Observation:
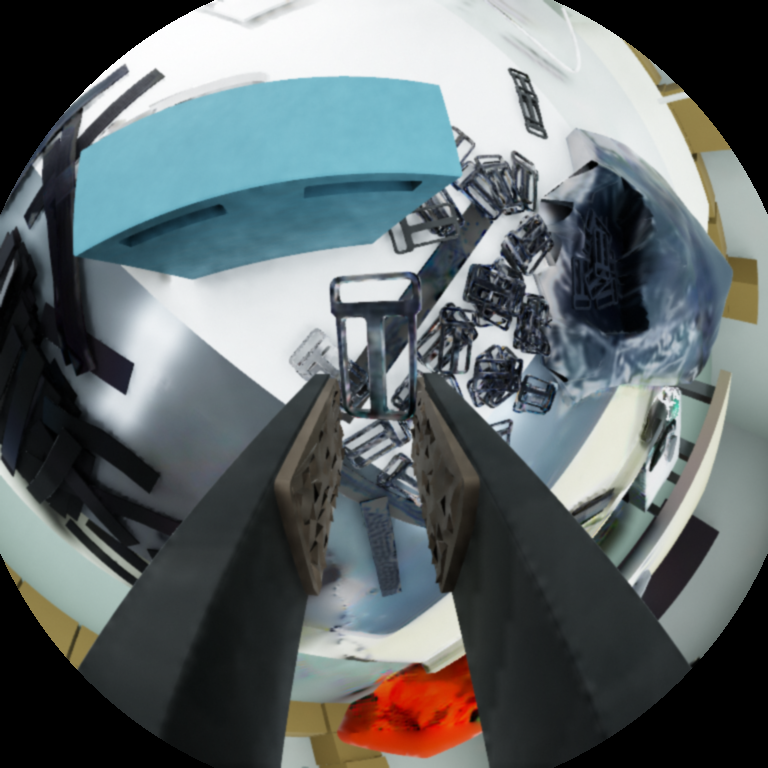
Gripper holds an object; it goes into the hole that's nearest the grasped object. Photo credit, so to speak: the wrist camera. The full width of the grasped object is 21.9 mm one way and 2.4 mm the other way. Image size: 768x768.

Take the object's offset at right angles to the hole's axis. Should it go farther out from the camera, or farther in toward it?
Farther in toward the camera, 3.2 mm.
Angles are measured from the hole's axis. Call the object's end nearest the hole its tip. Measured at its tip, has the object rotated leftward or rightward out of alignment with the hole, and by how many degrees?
Rightward, 6°
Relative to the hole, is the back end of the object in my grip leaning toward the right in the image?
No
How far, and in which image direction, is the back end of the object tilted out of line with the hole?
6° to the left
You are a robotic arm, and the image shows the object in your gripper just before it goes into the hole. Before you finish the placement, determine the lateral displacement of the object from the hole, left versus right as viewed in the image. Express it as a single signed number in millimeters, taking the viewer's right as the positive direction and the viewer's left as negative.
-0.8 mm
